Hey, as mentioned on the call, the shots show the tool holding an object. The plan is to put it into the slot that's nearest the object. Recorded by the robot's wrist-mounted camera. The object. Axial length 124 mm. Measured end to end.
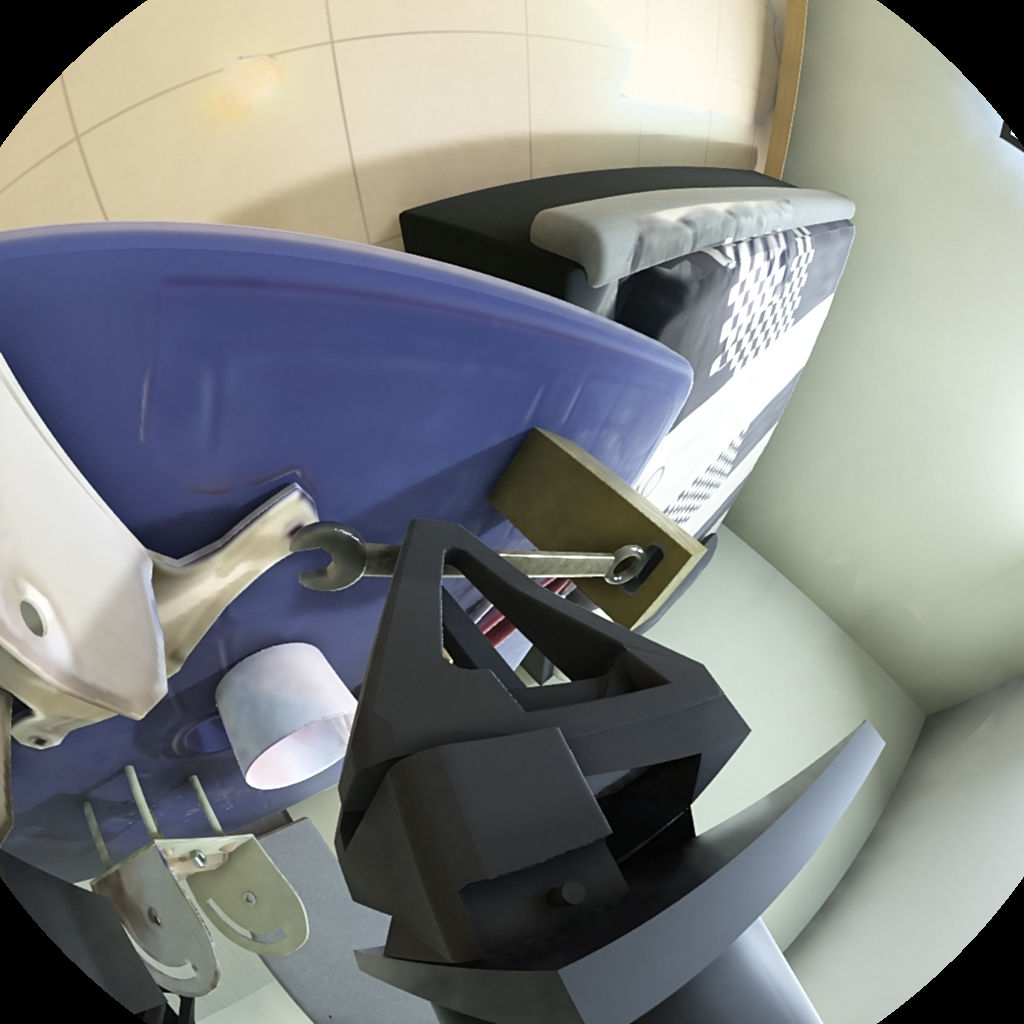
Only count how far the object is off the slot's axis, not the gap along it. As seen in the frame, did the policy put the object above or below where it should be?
Above
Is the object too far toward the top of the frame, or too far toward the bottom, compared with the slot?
Too far toward the top
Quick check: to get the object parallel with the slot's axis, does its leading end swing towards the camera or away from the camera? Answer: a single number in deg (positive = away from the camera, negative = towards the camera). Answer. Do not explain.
+26
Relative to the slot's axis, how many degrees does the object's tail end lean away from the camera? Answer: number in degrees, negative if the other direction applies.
+26
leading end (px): [641, 564]
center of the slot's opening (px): [642, 568]
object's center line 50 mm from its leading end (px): [531, 564]
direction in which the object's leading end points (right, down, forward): [0.87, 0.07, 0.48]
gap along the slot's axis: 1.1 mm
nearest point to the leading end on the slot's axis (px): [641, 569]
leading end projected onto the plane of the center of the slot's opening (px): [641, 564]
